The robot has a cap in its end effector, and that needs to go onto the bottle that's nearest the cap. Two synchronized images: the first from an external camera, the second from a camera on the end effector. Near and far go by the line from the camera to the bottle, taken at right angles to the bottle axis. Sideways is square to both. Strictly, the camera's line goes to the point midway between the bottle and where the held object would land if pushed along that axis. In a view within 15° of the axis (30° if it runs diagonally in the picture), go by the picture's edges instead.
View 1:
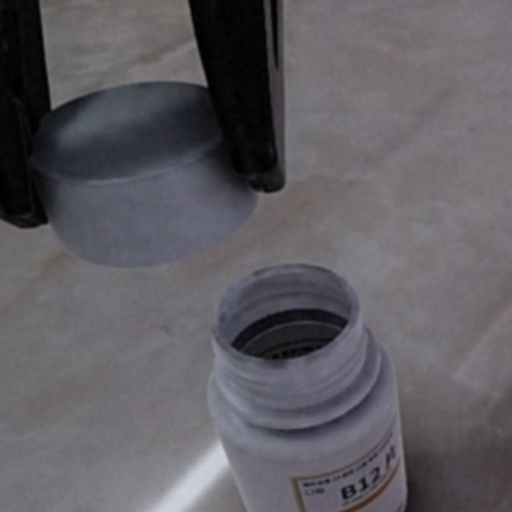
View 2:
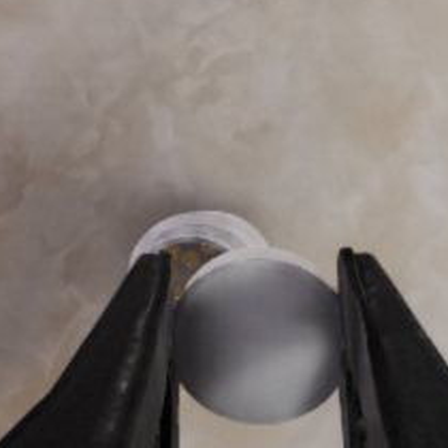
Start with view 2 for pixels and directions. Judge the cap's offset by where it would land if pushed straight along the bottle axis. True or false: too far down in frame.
True
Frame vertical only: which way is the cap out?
Toward the bottom
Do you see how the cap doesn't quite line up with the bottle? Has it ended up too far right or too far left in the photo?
It's ended up too far right.
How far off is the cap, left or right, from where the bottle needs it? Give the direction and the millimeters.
14.3 mm right
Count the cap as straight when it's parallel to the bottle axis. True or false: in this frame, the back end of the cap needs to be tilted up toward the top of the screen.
True
